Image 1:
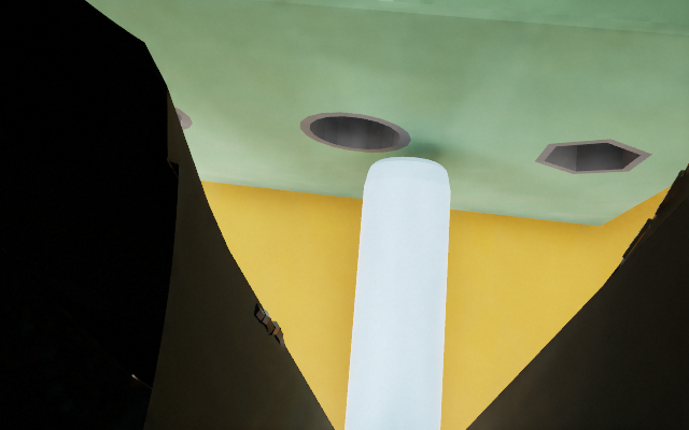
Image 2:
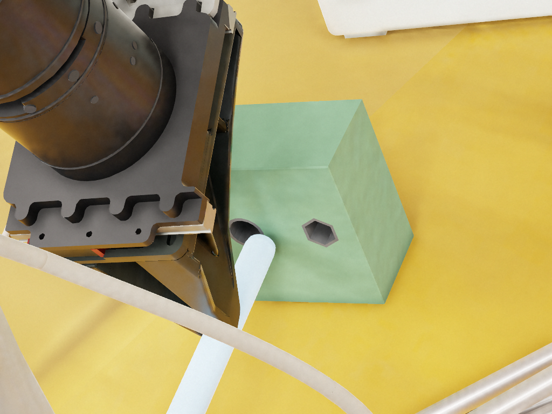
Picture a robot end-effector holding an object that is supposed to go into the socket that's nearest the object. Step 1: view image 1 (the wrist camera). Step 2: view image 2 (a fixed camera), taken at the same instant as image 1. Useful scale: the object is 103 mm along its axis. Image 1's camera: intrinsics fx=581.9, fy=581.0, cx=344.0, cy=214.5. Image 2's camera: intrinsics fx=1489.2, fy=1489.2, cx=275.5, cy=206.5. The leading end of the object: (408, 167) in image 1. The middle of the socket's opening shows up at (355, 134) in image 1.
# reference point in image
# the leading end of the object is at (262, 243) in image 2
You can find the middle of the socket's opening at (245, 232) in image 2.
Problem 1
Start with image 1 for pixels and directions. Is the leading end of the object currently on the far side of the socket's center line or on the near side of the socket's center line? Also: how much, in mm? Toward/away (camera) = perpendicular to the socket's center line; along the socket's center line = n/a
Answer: 2 mm to the far side
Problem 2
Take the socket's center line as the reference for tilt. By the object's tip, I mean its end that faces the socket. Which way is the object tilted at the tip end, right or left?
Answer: Left
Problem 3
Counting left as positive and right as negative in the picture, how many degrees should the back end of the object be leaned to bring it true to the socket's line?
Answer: 3°
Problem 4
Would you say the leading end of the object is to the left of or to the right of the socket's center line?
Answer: Right
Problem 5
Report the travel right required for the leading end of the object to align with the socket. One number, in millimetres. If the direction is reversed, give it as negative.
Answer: -9
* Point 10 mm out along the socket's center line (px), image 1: (346, 195)
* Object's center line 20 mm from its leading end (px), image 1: (400, 294)
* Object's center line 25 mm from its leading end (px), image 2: (243, 285)
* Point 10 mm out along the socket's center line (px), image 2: (236, 249)
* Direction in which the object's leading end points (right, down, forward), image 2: [0.30, -0.68, 0.67]
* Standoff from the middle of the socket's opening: 4 mm
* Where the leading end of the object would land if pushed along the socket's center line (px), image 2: (265, 237)
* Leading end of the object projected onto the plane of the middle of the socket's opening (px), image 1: (410, 145)
